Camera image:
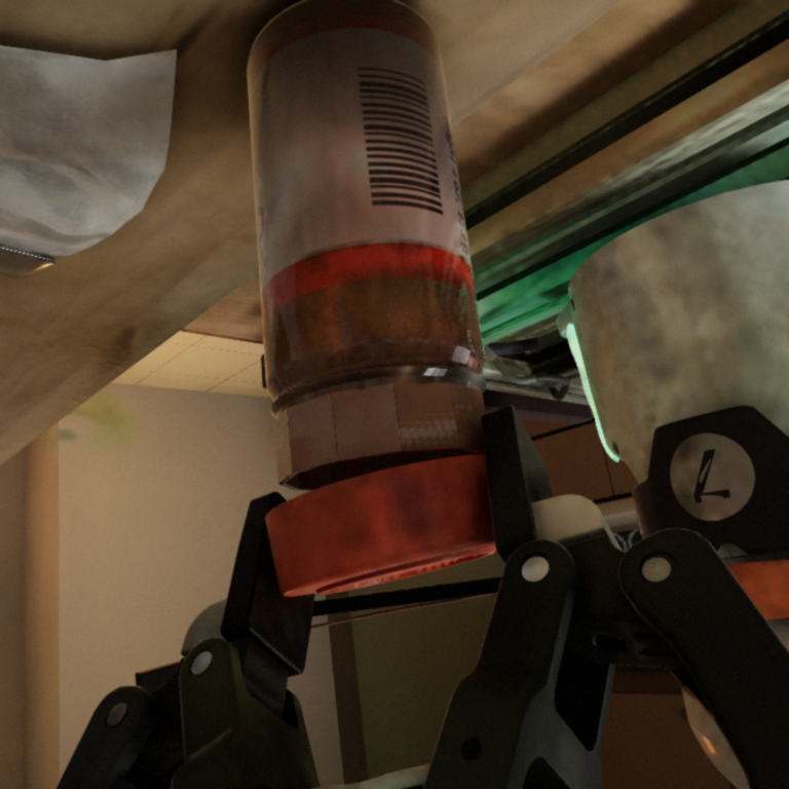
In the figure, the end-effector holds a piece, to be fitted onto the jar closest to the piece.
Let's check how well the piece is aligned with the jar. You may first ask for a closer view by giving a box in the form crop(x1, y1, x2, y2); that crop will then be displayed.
crop(190, 290, 650, 750)
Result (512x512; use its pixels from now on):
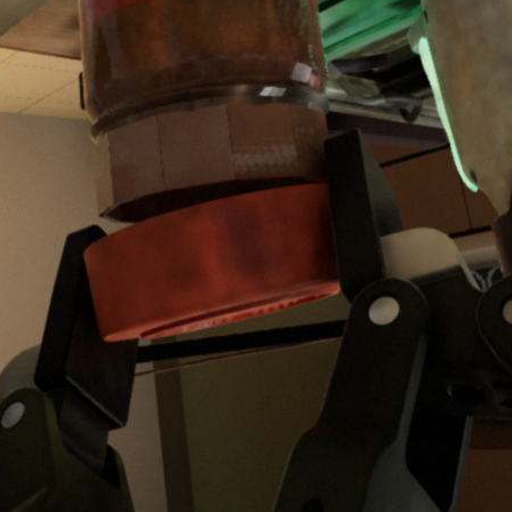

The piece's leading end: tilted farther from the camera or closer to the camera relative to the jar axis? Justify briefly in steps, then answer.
If it were straight, the piece would be seen about 83° from end-on
It's seen about 81° from end-on
Its rear end leans 83 - 81 = 2° closer to the camera, so its leading end points farther from the camera
Final answer: Farther

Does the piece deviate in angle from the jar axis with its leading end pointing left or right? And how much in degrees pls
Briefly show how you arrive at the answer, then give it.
Leading end at (222, 224)
10 mm back along its center line: (233, 273)
If it were straight, that would be at (228, 274)
The difference has a component of 5.2 px right
At about 5.0 px/mm, that's 5.2 / 5.0 = 1.0 mm
Its rear end leans asin(1.0 / 10) = 6° that way, so its leading end points left
Final answer: 6° left
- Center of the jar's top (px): (219, 203)
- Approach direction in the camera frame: [-0.13, -0.96, 0.26]
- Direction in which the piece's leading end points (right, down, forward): [-0.23, -0.93, 0.28]
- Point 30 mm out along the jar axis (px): (238, 351)
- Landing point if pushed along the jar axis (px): (219, 200)
